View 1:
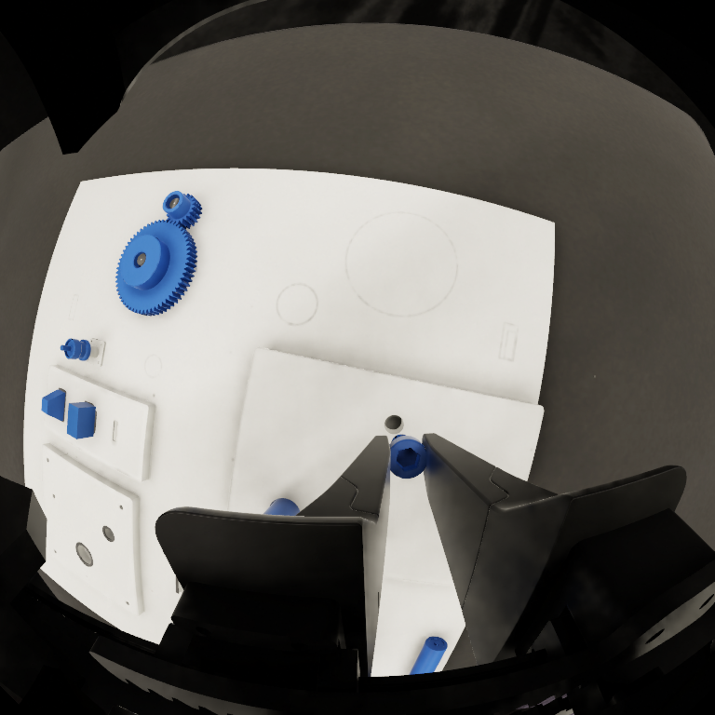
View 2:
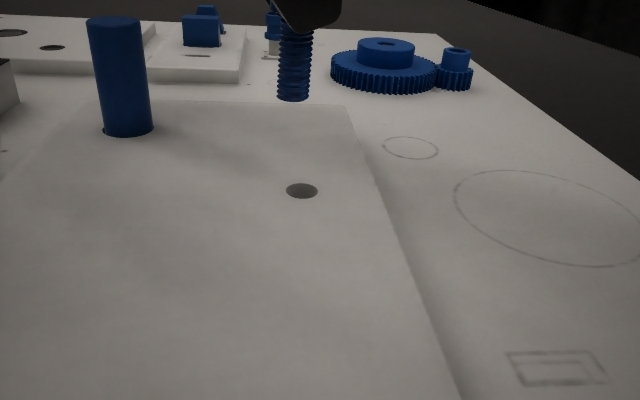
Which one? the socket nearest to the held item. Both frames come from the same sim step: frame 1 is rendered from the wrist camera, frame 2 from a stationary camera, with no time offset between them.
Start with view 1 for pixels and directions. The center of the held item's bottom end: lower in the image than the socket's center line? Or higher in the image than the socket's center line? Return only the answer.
lower

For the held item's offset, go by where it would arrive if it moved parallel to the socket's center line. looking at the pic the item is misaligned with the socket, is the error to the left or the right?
to the right

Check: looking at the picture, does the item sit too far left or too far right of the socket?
Too far right

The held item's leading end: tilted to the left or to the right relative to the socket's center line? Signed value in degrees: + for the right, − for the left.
-1

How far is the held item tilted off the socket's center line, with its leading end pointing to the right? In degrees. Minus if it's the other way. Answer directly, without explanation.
-1

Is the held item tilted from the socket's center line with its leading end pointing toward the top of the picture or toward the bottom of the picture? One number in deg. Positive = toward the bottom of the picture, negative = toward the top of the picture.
1
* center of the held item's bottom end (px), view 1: x=401, y=444
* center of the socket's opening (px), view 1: x=394, y=424
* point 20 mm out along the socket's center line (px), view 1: x=396, y=430
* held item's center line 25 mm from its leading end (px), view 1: x=406, y=456
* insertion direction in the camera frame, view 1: [0.07, 0.07, 1.00]
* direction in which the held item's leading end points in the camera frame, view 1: [0.06, 0.09, 0.99]
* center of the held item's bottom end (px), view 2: x=292, y=97
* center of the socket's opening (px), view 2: x=301, y=190
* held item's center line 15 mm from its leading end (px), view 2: x=296, y=35
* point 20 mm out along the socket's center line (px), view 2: x=305, y=124
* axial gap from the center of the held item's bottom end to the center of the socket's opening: 28.2 mm
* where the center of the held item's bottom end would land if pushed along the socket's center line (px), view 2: x=289, y=194
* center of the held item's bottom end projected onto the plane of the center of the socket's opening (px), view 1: x=397, y=433

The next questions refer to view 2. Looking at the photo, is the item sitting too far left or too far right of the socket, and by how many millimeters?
Too far left, 3.5 mm
